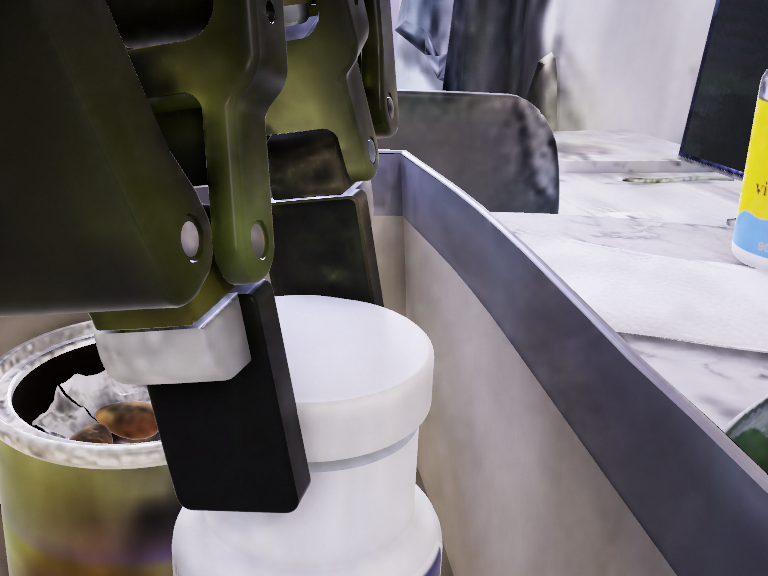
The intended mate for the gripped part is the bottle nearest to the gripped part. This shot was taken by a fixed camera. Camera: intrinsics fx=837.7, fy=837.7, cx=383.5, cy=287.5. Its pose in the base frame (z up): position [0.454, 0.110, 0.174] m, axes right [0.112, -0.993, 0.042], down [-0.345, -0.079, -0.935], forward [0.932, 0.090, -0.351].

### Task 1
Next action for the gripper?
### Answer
Shift the gripped part 1 mm right and 1 mm towards the camera. Then slide it straight on.

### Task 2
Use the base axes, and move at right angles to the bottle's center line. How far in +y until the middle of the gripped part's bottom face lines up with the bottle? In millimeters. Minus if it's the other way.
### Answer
-1

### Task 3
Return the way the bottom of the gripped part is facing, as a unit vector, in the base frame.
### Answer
[0.02, 0.00, -1.00]

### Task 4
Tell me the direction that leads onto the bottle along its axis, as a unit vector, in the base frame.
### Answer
[0.00, 0.00, -1.00]

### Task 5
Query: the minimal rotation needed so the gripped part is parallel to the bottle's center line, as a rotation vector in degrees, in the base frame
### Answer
[0, 1, 0]

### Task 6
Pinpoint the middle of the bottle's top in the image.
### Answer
[310, 411]

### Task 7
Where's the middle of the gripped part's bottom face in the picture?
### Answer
[306, 393]

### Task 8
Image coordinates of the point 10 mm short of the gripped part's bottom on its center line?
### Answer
[306, 344]

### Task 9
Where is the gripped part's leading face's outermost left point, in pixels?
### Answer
[178, 392]

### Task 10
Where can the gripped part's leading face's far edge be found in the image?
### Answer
[307, 339]

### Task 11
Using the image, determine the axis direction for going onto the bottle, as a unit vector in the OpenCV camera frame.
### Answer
[-0.04, 0.94, 0.35]

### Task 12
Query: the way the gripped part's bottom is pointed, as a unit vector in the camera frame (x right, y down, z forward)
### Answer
[-0.04, 0.93, 0.37]

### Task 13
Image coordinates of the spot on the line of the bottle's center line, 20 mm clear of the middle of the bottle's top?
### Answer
[311, 311]

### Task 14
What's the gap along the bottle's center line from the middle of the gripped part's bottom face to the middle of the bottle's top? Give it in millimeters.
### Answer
3 mm

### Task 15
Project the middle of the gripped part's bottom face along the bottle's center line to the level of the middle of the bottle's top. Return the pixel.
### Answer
[305, 407]
